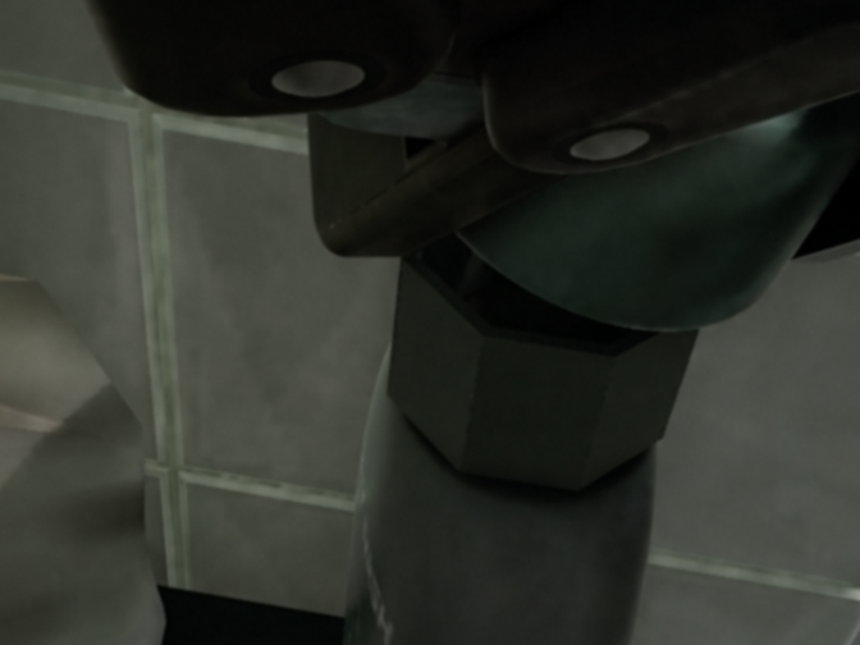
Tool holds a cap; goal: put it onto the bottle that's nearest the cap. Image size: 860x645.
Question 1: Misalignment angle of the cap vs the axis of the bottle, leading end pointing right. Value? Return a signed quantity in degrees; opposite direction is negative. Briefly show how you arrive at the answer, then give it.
Leading end at (591, 187)
10 mm back along its center line: (636, 98)
If it were straight, that would be at (612, 94)
The difference has a component of 24.5 px right
At about 12.02 px/mm, that's 24.5 / 12.02 = 2.0 mm
Its top leans asin(2.0 / 10) = 12° that way, so its leading end points left
=> -12
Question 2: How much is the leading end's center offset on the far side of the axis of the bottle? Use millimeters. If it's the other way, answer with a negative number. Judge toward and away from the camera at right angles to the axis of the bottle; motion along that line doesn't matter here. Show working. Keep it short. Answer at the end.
Leading end at (591, 187), bottle at (557, 240)
Gap along the axis ≈ 11.2 mm
Pushed straight on, it lands at (570, 280)
Its miss has a component of 36.7 px toward the camera
Scale that way ≈ 6.92 px/mm
Offset = 36.7 / 6.92 = 5.3 mm
=> -5.3
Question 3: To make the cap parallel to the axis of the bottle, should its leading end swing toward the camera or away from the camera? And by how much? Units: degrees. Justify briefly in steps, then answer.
If it were straight, the cap would be seen about 52° from end-on
It's seen about 55° from end-on
Its top leans 55 - 52 = 3° away from the camera, so its leading end points toward the camera
=> 3 deg away
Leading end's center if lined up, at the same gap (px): (576, 147)
